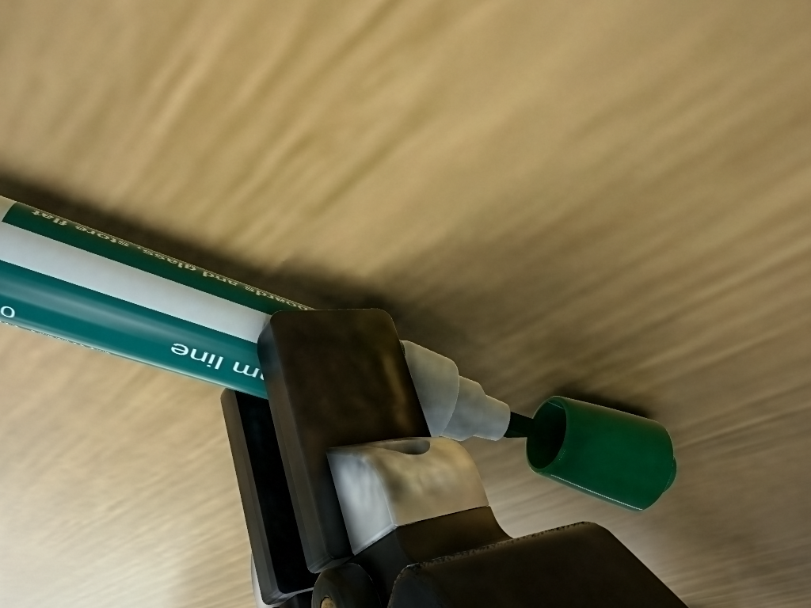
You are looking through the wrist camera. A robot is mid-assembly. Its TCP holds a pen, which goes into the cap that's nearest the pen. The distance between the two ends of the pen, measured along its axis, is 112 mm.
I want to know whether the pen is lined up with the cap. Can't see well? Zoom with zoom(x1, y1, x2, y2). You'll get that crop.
zoom(400, 300, 630, 530)
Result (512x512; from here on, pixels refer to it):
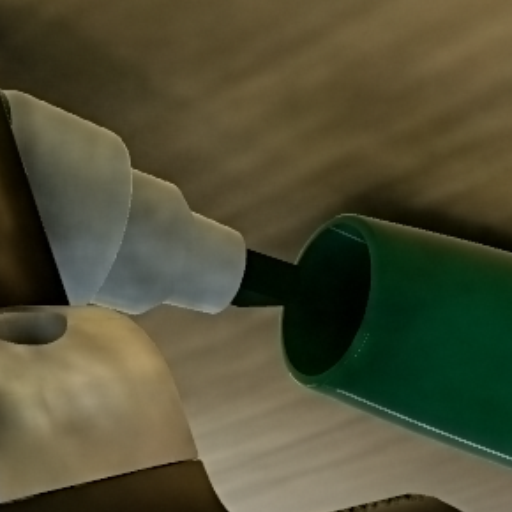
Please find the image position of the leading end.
[289, 289]
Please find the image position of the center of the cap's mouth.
[325, 298]
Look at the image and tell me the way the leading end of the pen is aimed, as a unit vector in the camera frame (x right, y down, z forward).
[0.89, 0.33, 0.32]
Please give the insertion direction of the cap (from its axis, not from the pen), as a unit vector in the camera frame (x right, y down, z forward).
[0.90, 0.33, 0.29]
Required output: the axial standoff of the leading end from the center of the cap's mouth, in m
0.0053 m
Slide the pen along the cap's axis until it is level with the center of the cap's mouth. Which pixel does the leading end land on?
[341, 306]
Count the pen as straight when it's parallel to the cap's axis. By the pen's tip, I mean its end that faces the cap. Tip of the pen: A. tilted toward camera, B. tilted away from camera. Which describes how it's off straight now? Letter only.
B
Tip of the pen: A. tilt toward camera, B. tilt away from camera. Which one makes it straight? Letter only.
A
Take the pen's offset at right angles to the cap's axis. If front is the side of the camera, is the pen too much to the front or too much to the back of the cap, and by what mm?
Too much to the front, 3.0 mm.
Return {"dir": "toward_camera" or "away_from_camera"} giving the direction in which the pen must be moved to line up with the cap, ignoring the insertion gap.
{"dir": "away_from_camera"}
